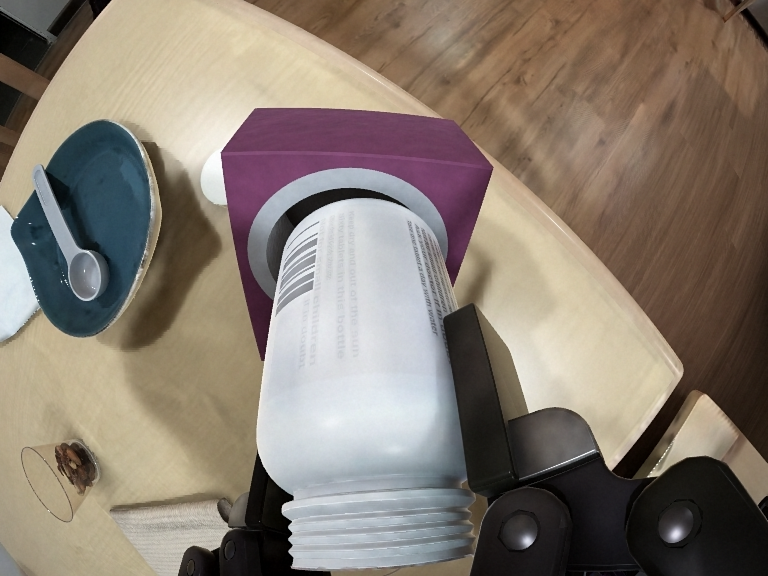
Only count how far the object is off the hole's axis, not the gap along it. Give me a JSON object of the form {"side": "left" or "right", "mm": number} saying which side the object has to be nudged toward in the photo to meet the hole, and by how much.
{"side": "left", "mm": 4.3}

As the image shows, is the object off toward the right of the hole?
Yes
